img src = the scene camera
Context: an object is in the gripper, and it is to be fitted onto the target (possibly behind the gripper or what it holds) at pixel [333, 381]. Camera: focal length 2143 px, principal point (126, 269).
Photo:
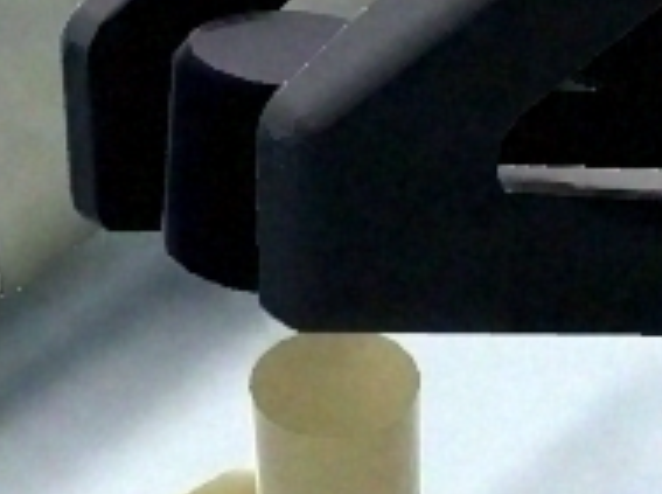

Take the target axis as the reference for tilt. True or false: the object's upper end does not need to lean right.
true
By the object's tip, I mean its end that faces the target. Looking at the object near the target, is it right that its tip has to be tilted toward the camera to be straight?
No
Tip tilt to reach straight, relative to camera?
11° away from the camera.
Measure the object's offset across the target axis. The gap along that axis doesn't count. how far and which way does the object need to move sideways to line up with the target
3 mm right
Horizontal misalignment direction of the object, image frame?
left
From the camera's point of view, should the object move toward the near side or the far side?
Toward the near side.
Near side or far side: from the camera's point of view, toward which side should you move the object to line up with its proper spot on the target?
Near side
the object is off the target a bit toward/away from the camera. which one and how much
away, 1 mm
